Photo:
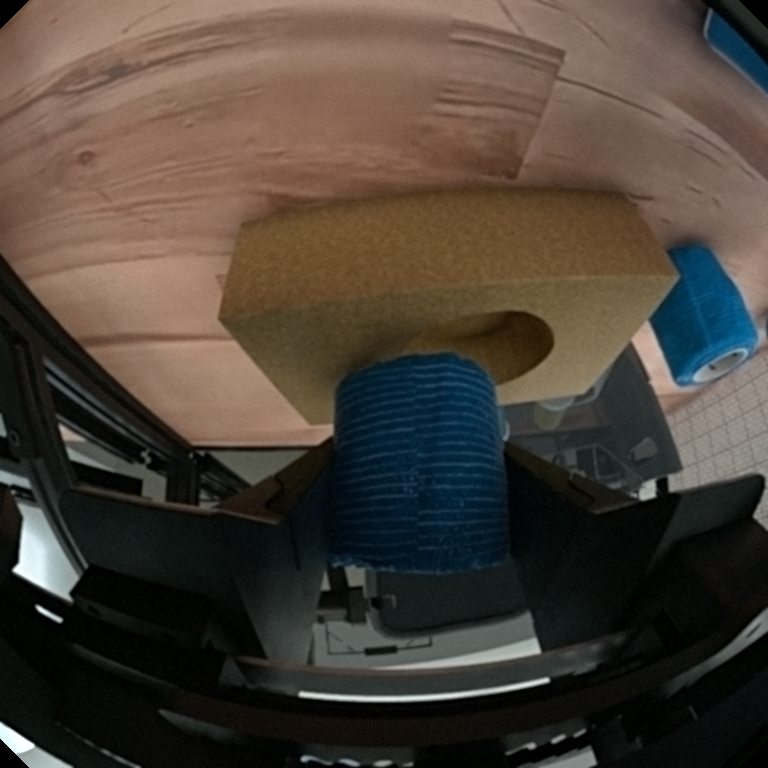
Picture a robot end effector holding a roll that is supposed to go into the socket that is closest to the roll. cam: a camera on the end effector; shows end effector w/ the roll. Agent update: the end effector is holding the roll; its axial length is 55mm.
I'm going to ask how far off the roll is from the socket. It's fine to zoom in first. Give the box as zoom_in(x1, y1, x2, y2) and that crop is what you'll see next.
zoom_in(150, 250, 590, 690)
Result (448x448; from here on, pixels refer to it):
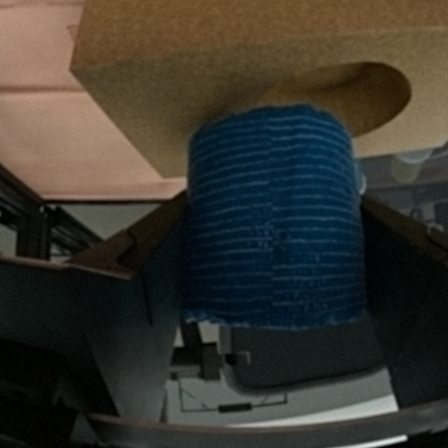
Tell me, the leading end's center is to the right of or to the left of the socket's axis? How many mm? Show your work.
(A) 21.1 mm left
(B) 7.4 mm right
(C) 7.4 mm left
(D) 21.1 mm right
Leading end at (269, 138), socket at (333, 110)
Gap along the axis ≈ 6.0 mm
Pushed straight in, it lands at (267, 121)
Its miss has a component of 67.4 px to the left
Scale that way ≈ 3.2 px/mm
Offset = 67.4 / 3.2 = 21.1 mm
Answer: A
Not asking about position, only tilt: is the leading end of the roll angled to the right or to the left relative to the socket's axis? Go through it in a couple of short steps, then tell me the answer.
Leading end at (269, 138)
50 mm back along its center line: (272, 308)
If it were straight, that would be at (287, 307)
The difference has a component of 14.2 px to the left
At about 3.71 px/mm, that's 14.2 / 3.71 = 3.8 mm
Its rear end leans asin(3.8 / 50) = 4° that way, so its leading end points to the right
Answer: Right
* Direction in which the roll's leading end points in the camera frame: [0.00, -0.90, 0.44]
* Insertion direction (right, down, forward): [-0.08, -0.90, 0.43]
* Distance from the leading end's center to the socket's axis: 21.1 mm
